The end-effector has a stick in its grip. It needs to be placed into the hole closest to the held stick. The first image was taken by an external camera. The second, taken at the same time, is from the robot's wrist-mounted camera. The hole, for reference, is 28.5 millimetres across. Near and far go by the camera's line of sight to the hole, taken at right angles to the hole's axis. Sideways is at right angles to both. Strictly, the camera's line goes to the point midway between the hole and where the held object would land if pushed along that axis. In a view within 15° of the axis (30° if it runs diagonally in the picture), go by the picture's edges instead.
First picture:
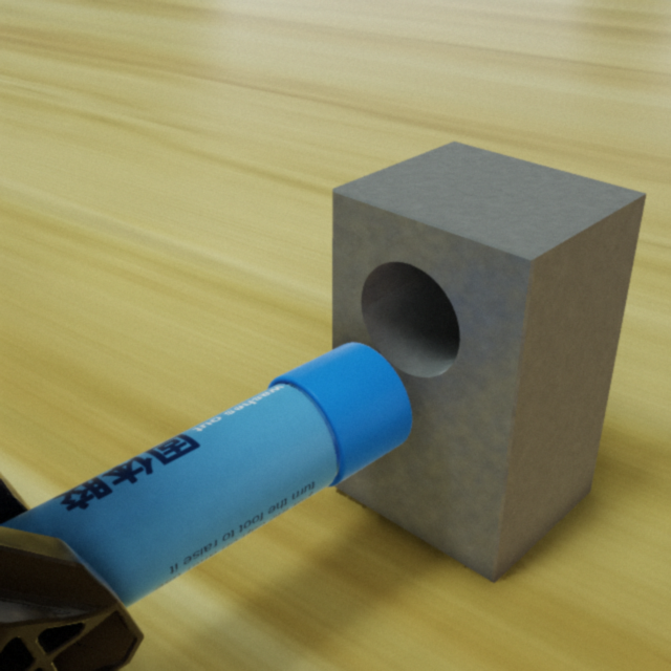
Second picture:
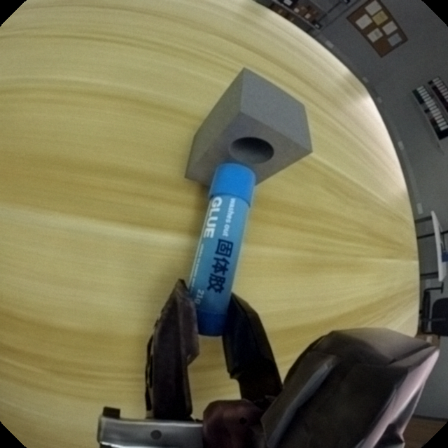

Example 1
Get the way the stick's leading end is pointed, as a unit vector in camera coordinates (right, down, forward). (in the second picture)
[0.22, -0.93, 0.29]
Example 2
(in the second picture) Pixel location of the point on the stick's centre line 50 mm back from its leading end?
(218, 248)
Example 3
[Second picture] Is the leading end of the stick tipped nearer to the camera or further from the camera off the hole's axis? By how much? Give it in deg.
Further, 0.8°
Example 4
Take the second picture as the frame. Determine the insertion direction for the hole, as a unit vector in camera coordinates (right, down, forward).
[0.10, -0.95, 0.29]
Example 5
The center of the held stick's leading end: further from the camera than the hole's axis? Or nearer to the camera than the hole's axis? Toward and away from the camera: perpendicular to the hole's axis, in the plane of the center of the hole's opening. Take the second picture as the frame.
Further
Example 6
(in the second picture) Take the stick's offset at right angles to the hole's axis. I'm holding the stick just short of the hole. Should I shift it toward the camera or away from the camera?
I should shift it toward the camera.
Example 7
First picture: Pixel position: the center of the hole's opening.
(408, 320)
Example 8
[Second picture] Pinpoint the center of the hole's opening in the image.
(251, 151)
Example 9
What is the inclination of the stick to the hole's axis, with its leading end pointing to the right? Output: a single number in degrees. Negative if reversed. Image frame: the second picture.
6.6
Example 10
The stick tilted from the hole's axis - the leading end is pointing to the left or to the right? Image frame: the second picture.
Right
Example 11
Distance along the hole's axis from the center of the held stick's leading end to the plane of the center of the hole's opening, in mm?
10.6 mm
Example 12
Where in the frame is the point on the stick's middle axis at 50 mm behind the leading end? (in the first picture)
(188, 496)
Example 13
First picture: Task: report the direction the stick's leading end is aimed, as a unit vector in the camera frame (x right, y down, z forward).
[0.75, -0.37, 0.54]
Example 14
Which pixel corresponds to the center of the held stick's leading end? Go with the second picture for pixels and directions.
(235, 174)
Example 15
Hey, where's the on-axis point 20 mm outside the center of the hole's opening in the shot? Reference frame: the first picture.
(349, 354)
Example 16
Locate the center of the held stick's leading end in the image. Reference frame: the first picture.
(372, 394)
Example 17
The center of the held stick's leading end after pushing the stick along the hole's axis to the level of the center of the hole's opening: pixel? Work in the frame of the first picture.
(401, 375)
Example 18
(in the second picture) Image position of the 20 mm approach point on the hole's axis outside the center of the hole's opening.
(250, 178)
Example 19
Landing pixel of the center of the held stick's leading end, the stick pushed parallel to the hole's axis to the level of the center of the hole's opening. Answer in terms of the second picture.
(237, 161)
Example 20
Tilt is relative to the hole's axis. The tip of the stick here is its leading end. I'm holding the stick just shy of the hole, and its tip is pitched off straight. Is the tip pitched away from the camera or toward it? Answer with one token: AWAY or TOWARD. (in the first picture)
TOWARD
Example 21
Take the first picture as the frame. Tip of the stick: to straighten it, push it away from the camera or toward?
Away
